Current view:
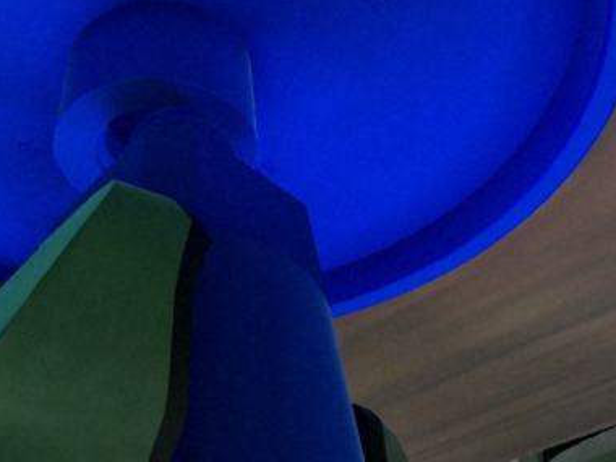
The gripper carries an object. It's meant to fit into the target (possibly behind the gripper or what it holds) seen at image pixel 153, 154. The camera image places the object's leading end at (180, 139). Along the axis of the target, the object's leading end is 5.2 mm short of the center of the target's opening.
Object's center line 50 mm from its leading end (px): (183, 343)
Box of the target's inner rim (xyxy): [93, 110, 213, 192]
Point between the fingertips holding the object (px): (184, 328)
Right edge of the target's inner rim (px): (214, 156)
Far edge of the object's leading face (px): (179, 174)
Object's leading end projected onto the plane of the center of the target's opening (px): (180, 120)
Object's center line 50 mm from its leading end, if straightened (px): (177, 381)

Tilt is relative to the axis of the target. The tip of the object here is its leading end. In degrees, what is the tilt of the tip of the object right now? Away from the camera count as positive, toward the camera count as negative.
+11°

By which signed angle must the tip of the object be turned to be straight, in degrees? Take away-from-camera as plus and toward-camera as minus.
-11°

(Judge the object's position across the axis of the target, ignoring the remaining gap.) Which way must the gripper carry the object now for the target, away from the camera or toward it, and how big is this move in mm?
Away from the camera, 10 mm.

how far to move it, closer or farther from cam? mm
farther, 10 mm

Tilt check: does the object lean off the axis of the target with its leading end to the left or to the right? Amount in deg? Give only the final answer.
Left, 1°
